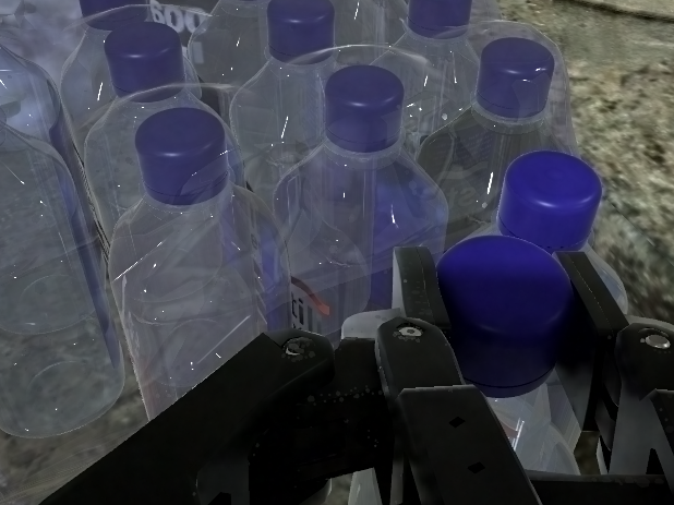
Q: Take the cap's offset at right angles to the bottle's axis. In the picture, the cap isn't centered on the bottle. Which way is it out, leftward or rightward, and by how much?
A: Leftward, 4.8 mm
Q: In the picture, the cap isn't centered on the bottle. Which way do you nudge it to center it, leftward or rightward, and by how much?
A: Rightward, 4.8 mm
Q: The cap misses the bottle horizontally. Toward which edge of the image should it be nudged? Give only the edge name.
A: right
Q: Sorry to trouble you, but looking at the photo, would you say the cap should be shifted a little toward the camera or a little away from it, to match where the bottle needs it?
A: toward
